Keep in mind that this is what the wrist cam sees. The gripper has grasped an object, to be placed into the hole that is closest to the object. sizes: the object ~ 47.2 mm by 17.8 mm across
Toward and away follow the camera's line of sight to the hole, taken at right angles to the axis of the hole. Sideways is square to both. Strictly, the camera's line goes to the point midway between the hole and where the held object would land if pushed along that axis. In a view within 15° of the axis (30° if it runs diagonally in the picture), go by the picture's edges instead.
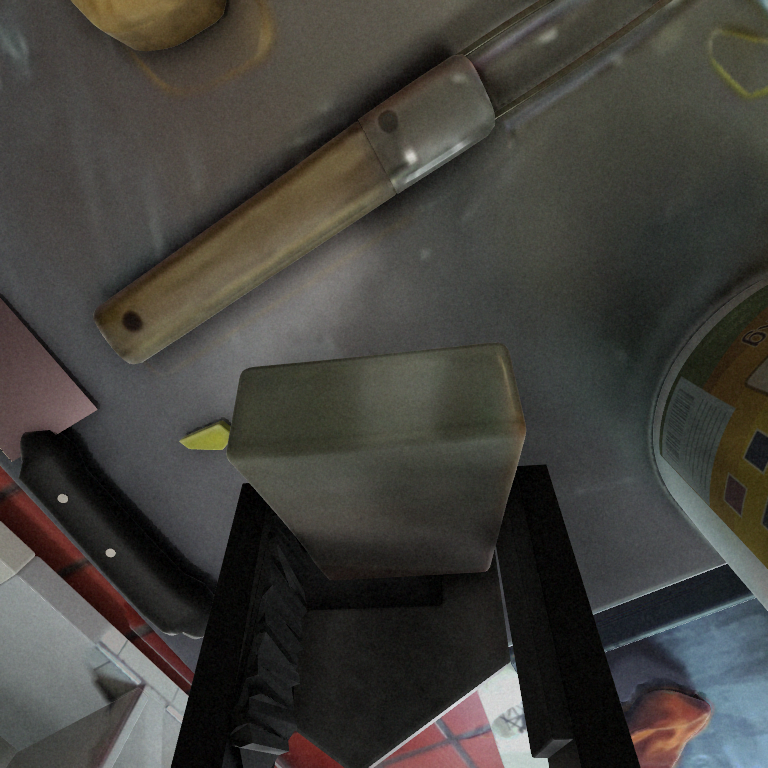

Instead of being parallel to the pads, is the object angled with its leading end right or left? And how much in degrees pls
0°

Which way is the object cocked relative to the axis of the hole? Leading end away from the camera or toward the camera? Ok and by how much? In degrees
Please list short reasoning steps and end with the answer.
If it were straight, the object would be seen about 17° from end-on
It's seen about 16° from end-on
Its back end leans 17 - 16 = 1° toward the camera, so its leading end points away from the camera
So: 1° away

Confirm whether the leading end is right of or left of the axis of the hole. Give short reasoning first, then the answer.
Leading end at (405, 546), hole at (359, 574)
Gap along the axis ≈ 0.9 mm
Pushed straight in, it lands at (405, 547)
Its miss has a component of 52.8 px right
Scale that way ≈ 3.42 px/mm
Offset = 52.8 / 3.42 = 15.4 mm
So: right

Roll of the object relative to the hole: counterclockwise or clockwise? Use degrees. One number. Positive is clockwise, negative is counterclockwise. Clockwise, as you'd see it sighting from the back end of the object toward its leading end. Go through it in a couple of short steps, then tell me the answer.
Across its leading end, its midline runs from (328, 551) to (483, 541)
Matched to the hole, that would run from (328, 549) to (483, 543)
So it's rolled about 1° counterclockwise
So: -1

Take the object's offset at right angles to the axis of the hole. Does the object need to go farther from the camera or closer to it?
Closer to the camera, by 1.5 mm.

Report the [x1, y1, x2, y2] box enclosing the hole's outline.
[276, 538, 444, 611]

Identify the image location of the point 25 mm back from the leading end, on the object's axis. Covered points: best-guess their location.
(398, 518)

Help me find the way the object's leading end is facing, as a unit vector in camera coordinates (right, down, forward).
[0.11, 0.56, 0.82]

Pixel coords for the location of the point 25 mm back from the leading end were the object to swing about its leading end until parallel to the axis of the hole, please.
(397, 516)
